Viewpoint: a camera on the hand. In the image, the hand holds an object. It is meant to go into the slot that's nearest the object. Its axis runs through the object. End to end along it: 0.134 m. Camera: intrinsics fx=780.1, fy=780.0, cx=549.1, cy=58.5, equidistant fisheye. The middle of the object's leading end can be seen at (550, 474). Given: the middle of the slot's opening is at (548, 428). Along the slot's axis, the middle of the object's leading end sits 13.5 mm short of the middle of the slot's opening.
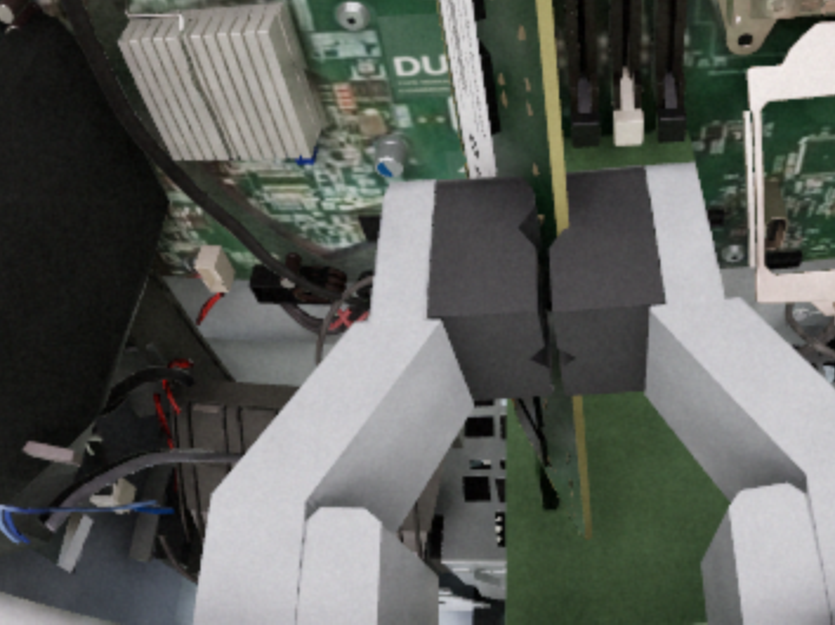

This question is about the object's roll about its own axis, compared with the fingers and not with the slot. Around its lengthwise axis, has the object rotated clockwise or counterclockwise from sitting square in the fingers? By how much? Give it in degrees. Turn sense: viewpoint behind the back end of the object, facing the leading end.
Counterclockwise, 23°
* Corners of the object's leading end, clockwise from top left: (516, 416), (521, 414), (588, 536), (582, 539)
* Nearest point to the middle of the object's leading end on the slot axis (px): (544, 399)
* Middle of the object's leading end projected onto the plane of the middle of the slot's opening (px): (554, 497)

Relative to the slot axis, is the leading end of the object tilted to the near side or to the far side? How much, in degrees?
Near side, 7°

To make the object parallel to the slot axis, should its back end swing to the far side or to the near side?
Near side
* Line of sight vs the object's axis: 27°
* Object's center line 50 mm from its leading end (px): (522, 297)

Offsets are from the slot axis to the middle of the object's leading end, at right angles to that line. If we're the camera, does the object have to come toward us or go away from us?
away from us
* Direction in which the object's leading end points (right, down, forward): [0.07, 0.84, 0.54]
